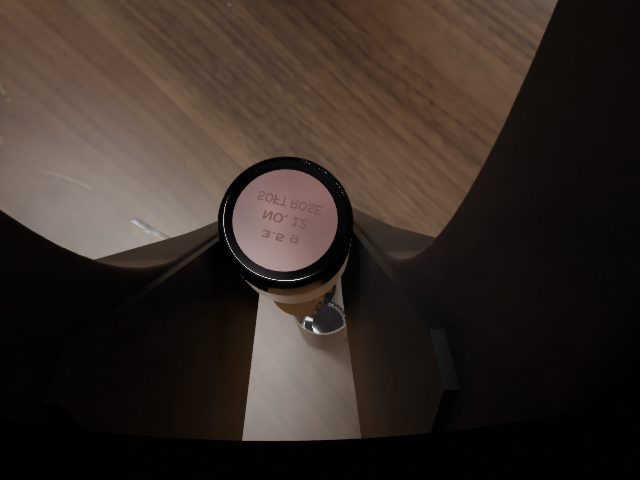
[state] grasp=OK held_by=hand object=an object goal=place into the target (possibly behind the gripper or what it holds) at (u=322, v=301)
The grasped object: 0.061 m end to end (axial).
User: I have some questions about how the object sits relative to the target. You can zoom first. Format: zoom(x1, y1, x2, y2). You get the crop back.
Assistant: zoom(210, 160, 420, 370)
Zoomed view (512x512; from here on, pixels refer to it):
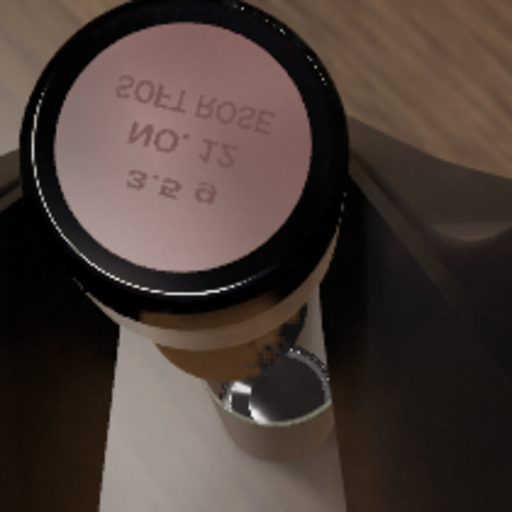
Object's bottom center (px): (225, 299)
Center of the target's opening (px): (274, 344)
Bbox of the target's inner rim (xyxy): [198, 268, 351, 421]
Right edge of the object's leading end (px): (307, 299)
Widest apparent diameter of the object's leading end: 165 px
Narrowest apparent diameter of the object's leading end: 162 px
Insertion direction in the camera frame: [0.02, 0.26, 0.97]
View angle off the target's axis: 9.1°
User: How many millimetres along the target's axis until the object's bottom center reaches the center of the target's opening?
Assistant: Hard to tell from nearly end-on: probably 18 to 36 mm. A side view would settle it.
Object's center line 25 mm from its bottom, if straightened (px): (211, 240)
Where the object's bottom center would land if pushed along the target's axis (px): (236, 346)
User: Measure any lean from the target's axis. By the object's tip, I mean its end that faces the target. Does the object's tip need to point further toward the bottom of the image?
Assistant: Yes
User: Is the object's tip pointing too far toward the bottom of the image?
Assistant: No
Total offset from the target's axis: 4 mm
